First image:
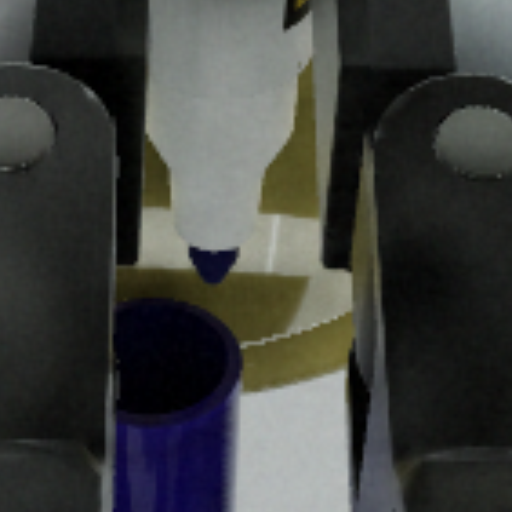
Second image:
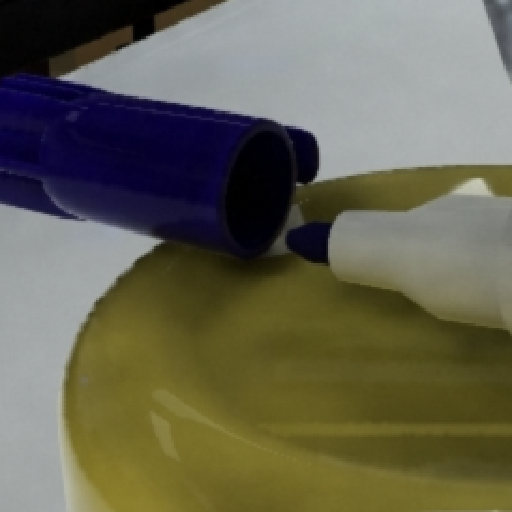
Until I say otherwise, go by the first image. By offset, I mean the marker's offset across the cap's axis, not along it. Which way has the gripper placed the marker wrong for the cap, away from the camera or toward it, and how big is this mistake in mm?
Away from the camera, 2 mm.

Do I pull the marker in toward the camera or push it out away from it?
Pull it in toward the camera, 2 mm.

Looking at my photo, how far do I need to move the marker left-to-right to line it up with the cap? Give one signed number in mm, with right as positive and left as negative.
-5 mm

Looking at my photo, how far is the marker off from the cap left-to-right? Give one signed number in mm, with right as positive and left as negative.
+5 mm

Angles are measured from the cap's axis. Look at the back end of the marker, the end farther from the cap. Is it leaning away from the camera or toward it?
Toward it

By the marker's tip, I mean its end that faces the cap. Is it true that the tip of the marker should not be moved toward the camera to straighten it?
No
